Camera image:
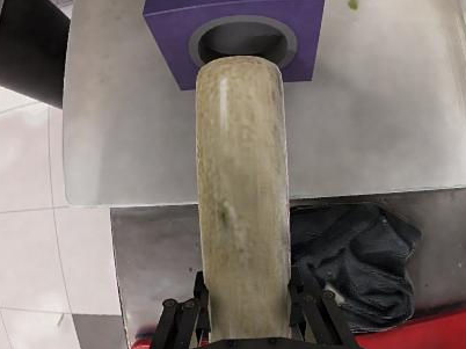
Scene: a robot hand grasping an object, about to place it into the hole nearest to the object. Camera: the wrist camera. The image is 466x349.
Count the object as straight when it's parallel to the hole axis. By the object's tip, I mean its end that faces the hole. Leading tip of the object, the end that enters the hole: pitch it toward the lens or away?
Away
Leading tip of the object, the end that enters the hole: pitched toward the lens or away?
Toward the lens
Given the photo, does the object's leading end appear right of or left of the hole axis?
left
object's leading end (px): (238, 65)
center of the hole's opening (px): (242, 49)
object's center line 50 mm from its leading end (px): (242, 157)
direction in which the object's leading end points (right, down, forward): [-0.04, -1.00, 0.00]
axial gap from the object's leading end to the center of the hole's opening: 10 mm
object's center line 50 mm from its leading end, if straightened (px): (241, 151)
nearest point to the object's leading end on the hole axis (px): (243, 64)
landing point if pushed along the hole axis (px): (238, 50)
